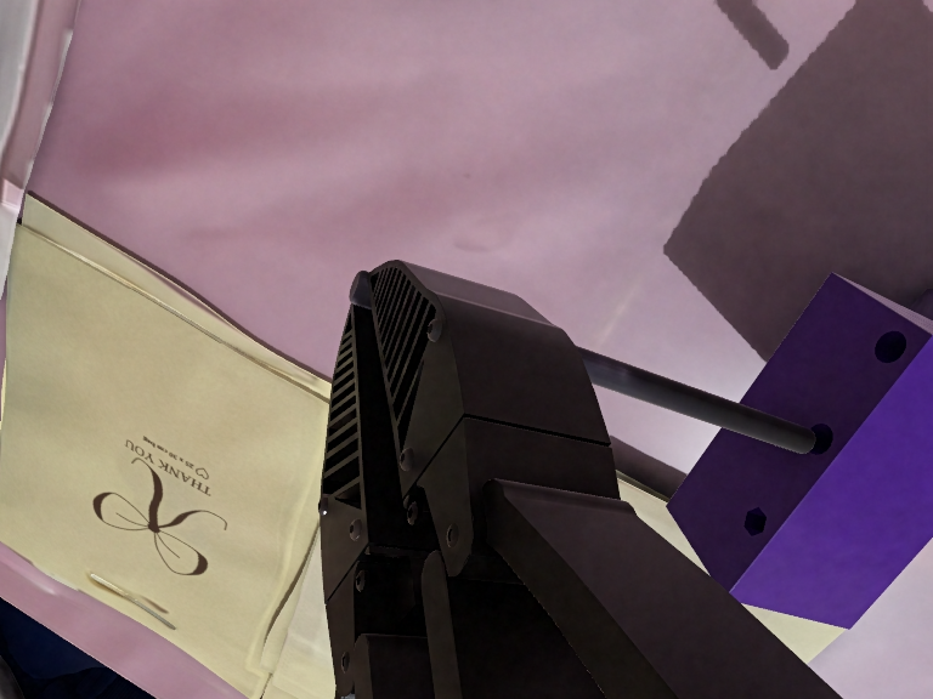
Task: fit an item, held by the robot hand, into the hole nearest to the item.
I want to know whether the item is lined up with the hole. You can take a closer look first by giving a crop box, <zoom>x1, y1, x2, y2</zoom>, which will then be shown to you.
<zoom>720, 380, 850, 510</zoom>
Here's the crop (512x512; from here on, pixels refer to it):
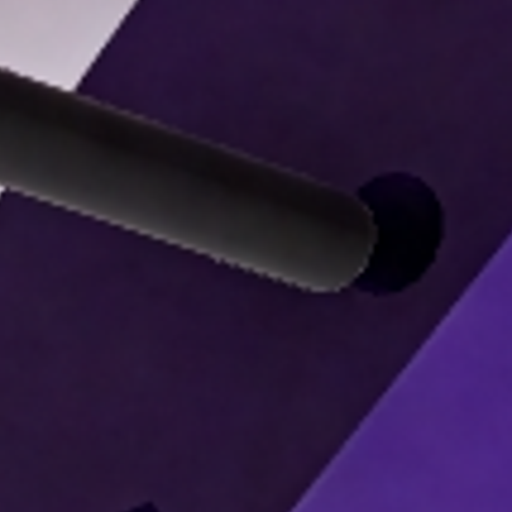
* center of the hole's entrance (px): (388, 233)
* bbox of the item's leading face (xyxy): [293, 190, 381, 295]
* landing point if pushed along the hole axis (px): (392, 263)
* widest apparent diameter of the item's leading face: 107 px
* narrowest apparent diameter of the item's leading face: 85 px
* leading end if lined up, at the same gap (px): (333, 212)
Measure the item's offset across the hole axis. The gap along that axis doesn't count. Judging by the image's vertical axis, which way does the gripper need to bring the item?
Up
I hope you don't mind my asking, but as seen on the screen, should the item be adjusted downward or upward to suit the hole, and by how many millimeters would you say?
Upward, 2.0 mm
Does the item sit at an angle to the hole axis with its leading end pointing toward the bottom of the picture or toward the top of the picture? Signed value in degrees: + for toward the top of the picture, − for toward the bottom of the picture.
+1
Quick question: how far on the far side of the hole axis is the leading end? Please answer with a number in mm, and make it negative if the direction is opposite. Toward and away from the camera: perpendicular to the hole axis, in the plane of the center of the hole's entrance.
-1.3
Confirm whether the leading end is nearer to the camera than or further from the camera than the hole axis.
nearer
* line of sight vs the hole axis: 43 degrees
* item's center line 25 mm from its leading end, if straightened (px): (85, 151)
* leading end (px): (336, 242)
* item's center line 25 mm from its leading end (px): (85, 156)
